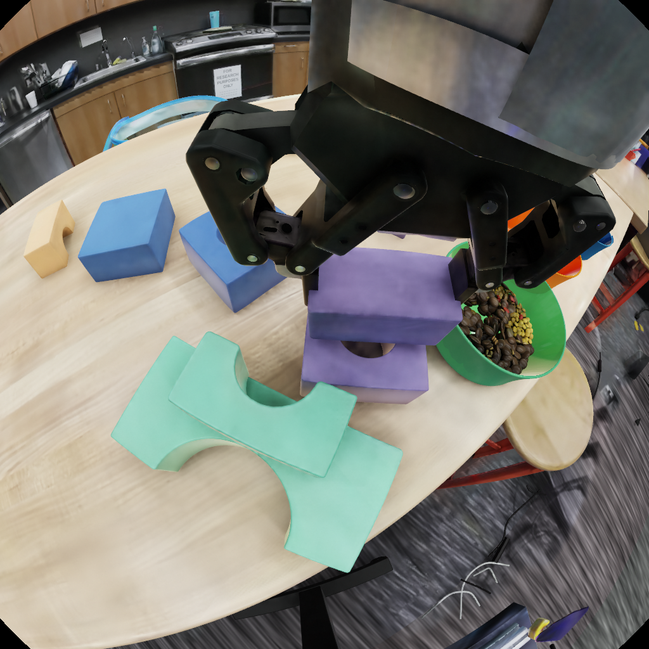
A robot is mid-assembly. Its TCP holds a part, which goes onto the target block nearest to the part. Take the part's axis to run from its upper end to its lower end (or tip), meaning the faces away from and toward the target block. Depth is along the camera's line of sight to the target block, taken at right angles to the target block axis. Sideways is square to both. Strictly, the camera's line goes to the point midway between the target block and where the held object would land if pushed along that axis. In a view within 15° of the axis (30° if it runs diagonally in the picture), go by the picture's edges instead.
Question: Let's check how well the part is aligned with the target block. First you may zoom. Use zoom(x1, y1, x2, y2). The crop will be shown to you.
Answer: zoom(280, 200, 500, 420)
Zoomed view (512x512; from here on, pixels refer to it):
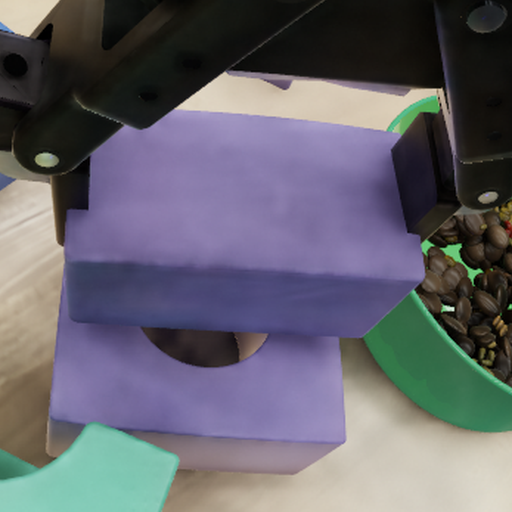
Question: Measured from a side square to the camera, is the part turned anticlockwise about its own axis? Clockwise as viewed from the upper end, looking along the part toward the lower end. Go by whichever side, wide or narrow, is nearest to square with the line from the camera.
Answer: yes
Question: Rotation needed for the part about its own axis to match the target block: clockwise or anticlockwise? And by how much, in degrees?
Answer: 2° clockwise
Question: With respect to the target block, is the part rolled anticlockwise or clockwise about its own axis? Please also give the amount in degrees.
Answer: 2° anticlockwise
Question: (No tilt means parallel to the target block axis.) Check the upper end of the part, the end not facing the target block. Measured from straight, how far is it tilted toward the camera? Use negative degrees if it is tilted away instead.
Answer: 6°
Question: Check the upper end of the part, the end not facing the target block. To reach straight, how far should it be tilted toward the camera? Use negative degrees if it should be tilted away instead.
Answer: -6°
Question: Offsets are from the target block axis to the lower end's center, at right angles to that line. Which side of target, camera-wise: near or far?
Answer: Far.
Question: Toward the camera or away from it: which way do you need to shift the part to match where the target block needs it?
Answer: Toward
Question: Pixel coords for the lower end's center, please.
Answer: (221,261)
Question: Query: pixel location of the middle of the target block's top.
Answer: (205,298)
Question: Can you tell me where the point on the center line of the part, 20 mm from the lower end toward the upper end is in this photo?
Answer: (237,225)
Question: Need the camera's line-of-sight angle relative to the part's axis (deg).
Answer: 28
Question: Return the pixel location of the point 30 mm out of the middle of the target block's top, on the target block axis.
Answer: (233,237)
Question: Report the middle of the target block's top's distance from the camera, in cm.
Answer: 18.7 cm
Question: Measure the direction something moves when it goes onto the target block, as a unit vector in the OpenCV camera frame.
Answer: [-0.10, 0.48, 0.87]
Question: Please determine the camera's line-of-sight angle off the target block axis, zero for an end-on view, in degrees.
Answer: 31
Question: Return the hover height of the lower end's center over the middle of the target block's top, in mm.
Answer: 10.0
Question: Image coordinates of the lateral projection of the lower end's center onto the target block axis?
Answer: (214,279)
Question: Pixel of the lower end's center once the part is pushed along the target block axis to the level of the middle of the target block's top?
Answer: (212,280)
